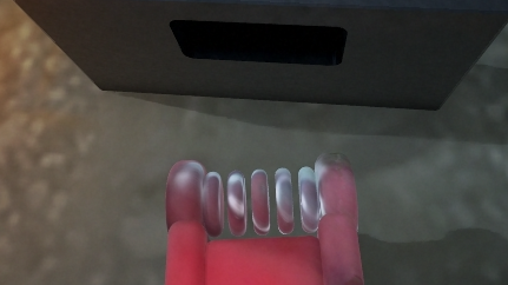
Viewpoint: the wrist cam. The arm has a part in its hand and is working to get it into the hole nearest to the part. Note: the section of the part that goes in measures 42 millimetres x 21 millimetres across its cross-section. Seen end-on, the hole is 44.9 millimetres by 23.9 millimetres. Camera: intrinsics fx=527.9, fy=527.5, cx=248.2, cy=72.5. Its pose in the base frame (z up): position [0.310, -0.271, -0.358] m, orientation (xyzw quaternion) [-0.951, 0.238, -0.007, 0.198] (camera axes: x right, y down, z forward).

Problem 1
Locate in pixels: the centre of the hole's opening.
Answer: [259, 44]
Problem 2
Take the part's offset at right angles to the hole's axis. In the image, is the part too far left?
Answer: No
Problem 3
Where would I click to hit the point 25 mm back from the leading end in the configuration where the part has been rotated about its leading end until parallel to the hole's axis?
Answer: [250, 269]
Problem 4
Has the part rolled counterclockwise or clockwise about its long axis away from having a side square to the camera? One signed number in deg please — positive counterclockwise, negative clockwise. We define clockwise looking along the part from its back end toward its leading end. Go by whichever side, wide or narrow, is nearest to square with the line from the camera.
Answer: 2
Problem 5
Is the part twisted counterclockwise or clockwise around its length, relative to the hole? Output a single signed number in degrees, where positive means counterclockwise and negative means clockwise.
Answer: 0
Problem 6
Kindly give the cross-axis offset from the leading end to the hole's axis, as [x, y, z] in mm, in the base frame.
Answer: [-2.4, 1.5, 0.6]
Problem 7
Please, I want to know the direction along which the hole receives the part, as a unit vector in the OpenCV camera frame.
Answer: [0.09, -0.92, 0.37]
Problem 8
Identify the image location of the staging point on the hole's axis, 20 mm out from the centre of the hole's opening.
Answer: [252, 116]
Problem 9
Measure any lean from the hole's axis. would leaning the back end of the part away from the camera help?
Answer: yes
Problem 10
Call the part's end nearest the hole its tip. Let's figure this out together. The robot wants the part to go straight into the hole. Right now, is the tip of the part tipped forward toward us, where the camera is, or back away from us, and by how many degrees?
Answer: Back away from us, 12 degrees.
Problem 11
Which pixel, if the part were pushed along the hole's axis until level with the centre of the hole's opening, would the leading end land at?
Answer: [269, 45]
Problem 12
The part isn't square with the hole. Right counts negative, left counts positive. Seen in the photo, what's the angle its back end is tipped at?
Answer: -6°
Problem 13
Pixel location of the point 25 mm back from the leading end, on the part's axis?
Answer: [264, 266]
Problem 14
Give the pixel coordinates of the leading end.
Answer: [260, 160]
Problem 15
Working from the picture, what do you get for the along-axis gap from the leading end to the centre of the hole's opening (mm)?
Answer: 31.0 mm
